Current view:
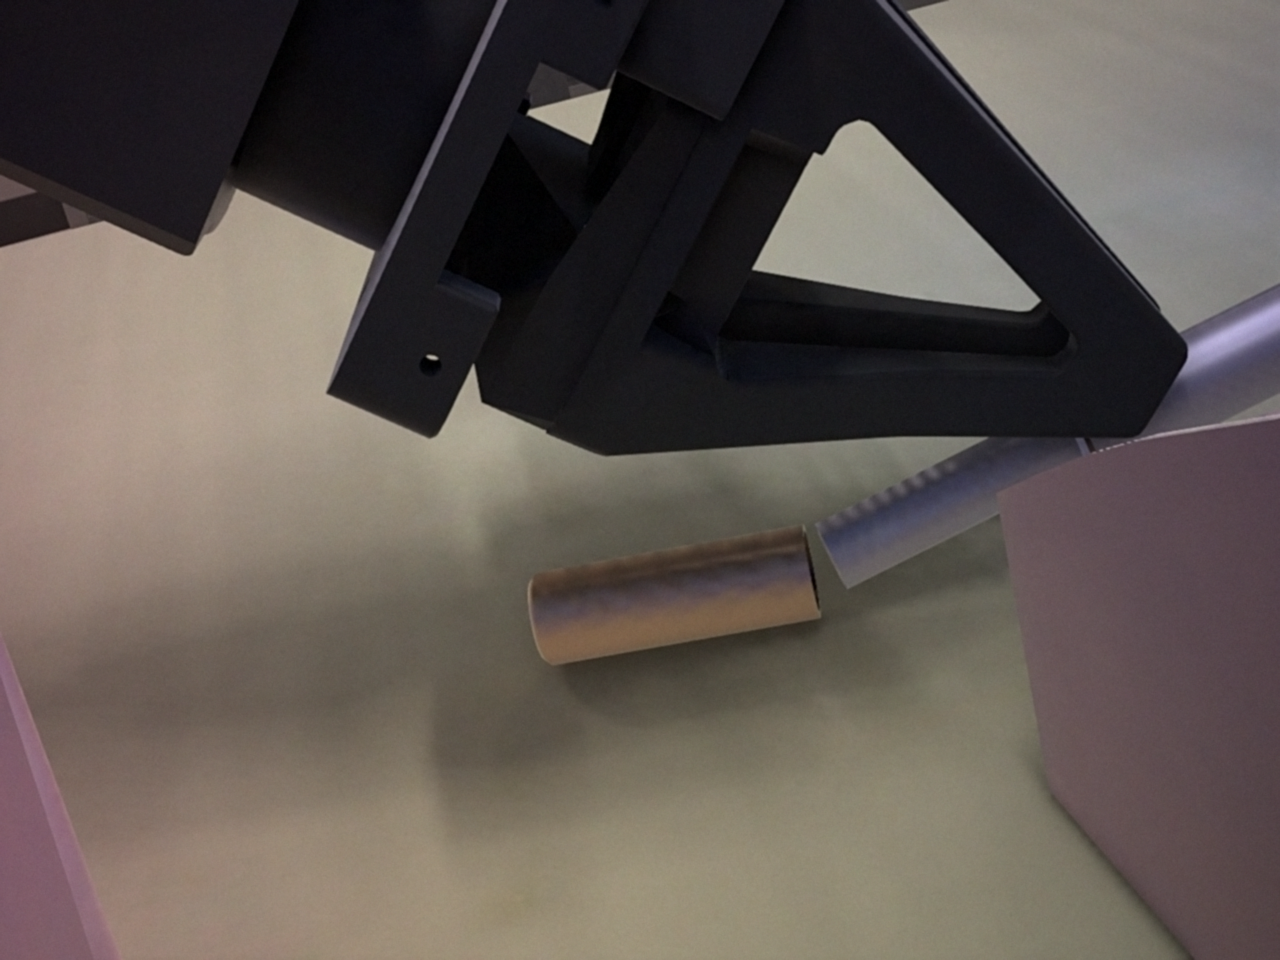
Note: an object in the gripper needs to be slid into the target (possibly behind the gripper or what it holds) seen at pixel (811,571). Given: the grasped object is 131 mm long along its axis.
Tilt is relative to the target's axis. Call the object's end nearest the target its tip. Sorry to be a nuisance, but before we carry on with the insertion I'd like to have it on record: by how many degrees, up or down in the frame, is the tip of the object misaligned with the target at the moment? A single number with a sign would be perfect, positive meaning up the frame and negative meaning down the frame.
-16°
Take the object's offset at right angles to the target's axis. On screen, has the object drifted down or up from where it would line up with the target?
Up
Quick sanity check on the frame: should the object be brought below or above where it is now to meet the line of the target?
Below
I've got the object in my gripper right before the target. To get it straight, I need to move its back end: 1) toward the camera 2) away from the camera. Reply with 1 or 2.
1
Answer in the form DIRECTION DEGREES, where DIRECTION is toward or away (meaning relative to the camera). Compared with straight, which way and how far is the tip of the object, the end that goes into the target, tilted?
toward 5
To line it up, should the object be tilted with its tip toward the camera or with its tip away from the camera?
Tilt it 5° with its tip away from the camera.
